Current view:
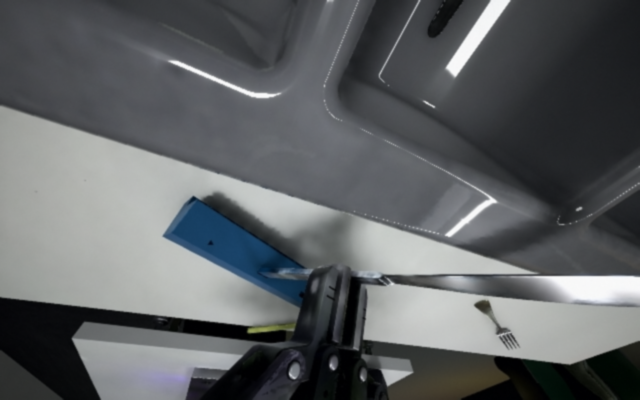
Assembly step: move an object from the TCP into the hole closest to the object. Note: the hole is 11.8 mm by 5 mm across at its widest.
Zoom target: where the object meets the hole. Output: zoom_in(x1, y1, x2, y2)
zoom_in(220, 220, 320, 320)
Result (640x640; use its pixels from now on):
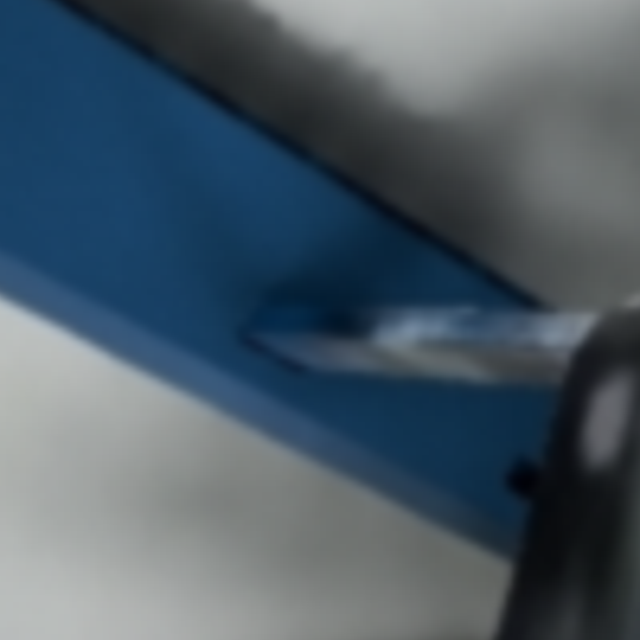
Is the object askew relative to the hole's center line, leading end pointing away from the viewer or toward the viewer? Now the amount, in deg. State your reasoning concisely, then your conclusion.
Leading end at [273, 336]
50 mm back along its center line: [517, 346]
If it were straight, that would be at [514, 353]
The difference has a component of 2.4 px away from the viewer
At about 7.21 px/mm, that's 2.4 / 7.21 = 0.3 mm
Its rear end leans asin(0.3 / 50) = 0° that way
=> 0 degrees
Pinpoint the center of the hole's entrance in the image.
[278, 338]
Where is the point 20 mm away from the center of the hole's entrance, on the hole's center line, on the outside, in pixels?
[362, 344]
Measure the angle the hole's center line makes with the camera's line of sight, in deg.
31
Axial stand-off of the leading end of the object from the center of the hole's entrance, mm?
1.7 mm
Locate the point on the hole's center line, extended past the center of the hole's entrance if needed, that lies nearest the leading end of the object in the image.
[284, 338]
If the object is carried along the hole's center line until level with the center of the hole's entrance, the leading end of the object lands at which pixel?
[266, 335]
